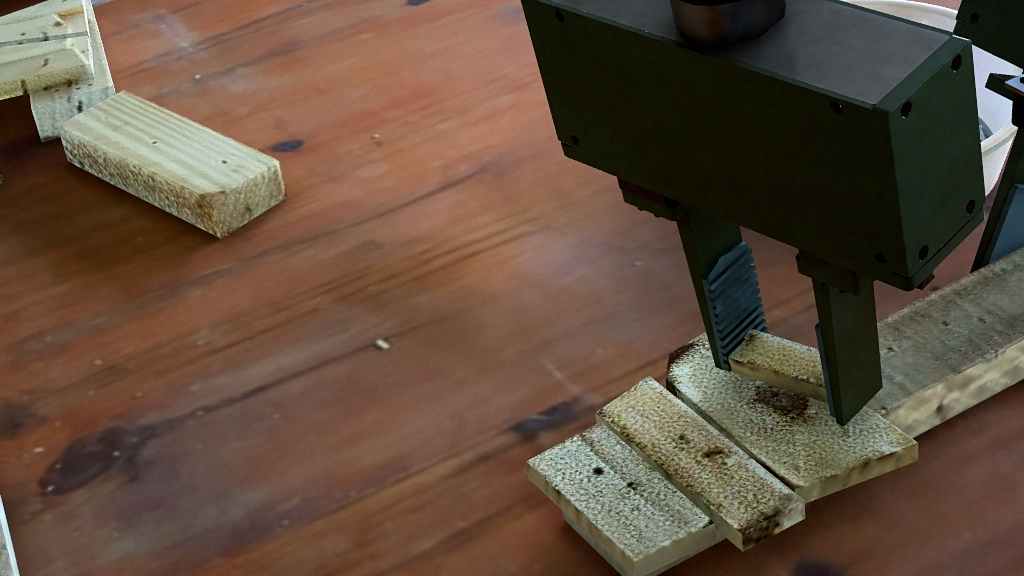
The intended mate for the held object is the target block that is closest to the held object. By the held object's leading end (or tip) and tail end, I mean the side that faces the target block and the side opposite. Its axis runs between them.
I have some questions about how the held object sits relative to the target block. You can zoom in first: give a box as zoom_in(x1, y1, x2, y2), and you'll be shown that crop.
zoom_in(510, 66, 1020, 576)
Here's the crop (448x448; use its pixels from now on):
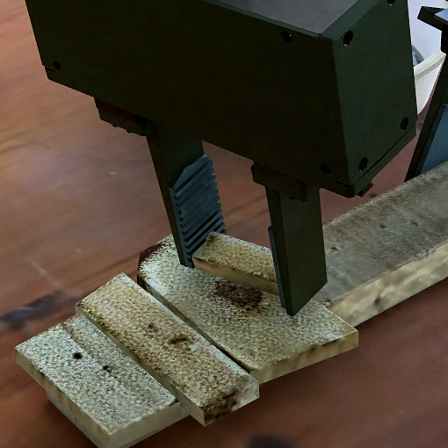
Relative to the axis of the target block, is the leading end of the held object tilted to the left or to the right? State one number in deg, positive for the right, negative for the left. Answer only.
+7
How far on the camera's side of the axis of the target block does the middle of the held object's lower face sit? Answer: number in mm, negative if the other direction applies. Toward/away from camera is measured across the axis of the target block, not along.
-5.8
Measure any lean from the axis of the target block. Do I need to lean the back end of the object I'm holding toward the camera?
No.
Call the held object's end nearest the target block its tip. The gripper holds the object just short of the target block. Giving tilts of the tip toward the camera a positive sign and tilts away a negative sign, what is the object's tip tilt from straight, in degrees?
-9°
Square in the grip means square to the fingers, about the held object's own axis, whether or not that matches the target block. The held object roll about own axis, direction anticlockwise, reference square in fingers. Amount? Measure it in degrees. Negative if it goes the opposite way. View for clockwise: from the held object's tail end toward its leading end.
+7
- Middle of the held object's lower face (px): (253, 272)
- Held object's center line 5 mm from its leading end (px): (251, 264)
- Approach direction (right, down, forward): [0.12, 0.82, 0.56]
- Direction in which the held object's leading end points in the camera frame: [0.26, 0.71, 0.65]
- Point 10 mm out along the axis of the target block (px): (229, 273)
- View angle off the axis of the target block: 52°
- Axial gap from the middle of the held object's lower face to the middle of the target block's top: 5.5 mm
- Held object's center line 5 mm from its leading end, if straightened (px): (253, 263)
